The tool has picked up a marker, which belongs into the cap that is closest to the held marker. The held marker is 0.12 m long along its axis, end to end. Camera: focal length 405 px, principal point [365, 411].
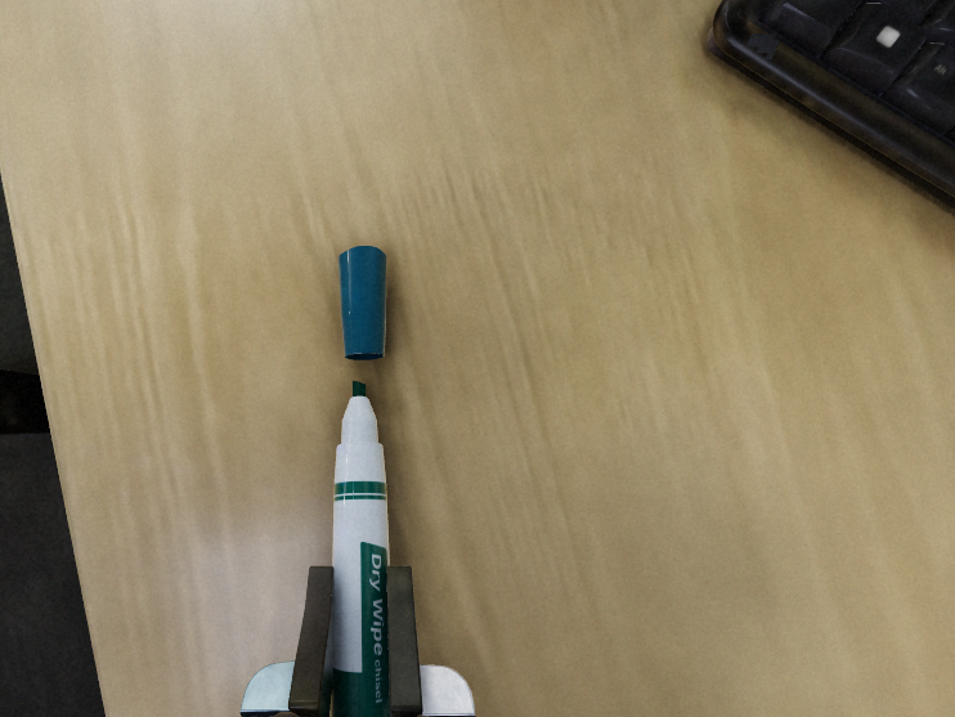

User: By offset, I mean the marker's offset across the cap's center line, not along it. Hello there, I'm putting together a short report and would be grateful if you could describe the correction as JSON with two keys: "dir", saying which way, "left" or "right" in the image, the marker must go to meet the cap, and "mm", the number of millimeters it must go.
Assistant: {"dir": "right", "mm": 3}
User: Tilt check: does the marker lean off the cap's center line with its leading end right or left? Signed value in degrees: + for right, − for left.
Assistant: 1
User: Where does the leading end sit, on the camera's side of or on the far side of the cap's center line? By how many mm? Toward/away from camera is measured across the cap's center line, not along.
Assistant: Unclear from this view: somewhere between 2 mm to the camera's side and 9 mm to the far side. I'd look again from closer, or from another side.
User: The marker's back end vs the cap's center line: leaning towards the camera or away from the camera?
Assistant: Towards
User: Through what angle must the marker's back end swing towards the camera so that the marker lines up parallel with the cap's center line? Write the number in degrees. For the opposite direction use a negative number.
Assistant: -15
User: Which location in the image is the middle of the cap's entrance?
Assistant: [364, 356]
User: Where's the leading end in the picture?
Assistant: [357, 379]
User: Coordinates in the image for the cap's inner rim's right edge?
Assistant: [383, 356]
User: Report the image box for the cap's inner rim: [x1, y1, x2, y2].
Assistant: [346, 353, 383, 360]
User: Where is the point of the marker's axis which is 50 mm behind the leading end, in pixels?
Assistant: [359, 524]
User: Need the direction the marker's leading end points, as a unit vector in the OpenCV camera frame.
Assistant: [-0.01, -0.95, 0.30]
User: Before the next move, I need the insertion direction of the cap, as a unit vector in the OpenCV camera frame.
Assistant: [-0.03, -1.00, 0.05]
